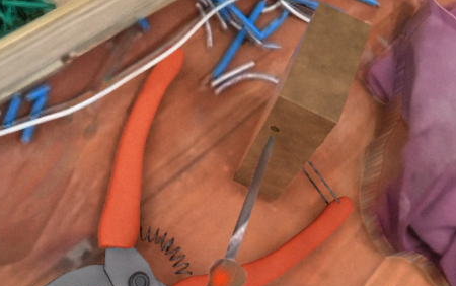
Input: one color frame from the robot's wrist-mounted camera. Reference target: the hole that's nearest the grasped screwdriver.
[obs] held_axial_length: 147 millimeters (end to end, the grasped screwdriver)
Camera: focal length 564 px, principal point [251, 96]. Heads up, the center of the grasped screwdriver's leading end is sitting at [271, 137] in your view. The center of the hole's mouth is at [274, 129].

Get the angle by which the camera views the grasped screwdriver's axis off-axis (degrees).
51 deg

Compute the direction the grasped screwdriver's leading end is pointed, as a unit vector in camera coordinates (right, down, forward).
[0.27, -0.69, 0.67]

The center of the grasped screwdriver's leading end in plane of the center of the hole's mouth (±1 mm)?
No

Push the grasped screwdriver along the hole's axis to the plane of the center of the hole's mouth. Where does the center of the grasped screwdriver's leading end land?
[276, 125]

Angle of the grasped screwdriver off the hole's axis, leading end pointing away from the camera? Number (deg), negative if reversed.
9

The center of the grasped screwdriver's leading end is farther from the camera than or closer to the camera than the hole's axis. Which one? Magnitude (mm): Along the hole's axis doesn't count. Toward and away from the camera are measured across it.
Closer, 3.4 mm

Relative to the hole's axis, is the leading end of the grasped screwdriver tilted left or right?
Left

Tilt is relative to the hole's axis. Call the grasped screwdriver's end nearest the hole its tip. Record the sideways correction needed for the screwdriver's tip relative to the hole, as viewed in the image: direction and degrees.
Right, 3°
